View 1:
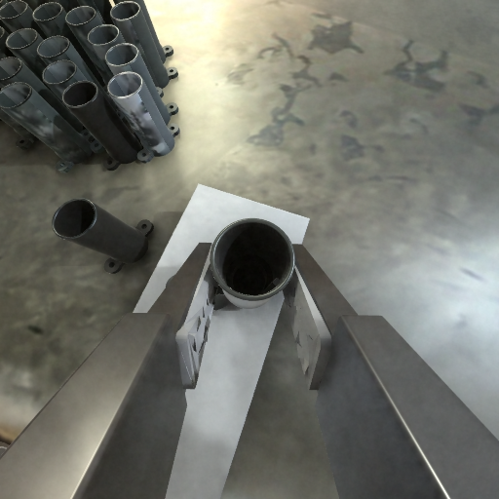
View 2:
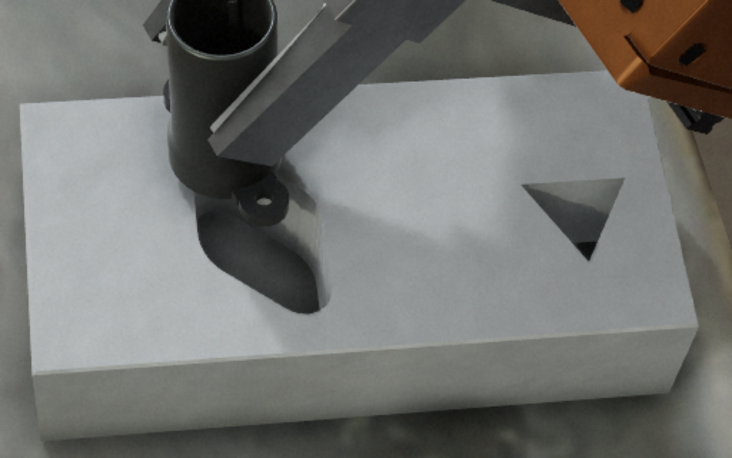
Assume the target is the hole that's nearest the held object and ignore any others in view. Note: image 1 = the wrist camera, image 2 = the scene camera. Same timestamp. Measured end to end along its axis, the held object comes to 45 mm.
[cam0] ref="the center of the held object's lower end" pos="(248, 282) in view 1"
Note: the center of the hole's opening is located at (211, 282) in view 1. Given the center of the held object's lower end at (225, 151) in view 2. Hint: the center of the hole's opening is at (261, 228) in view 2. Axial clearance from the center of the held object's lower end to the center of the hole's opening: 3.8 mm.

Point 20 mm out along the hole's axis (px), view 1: (200, 275)
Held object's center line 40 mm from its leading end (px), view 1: (252, 261)
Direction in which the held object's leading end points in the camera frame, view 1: [-0.03, 0.29, 0.96]
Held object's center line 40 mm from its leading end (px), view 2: (222, 31)
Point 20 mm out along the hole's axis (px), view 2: (264, 177)
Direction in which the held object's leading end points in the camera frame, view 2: [-0.04, 0.55, 0.83]
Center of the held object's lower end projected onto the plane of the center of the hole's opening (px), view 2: (225, 161)
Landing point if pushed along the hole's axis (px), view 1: (249, 283)

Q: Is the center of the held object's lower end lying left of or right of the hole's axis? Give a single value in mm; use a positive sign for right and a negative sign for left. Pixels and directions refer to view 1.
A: 17.8

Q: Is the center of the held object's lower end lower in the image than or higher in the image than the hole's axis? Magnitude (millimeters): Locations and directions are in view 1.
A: Lower, 0.3 mm

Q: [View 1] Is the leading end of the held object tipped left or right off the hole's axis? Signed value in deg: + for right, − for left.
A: -4

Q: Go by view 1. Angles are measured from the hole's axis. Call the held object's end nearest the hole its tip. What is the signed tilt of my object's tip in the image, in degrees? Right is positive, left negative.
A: -4°

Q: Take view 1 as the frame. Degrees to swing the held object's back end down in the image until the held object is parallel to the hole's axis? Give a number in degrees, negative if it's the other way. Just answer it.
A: 0
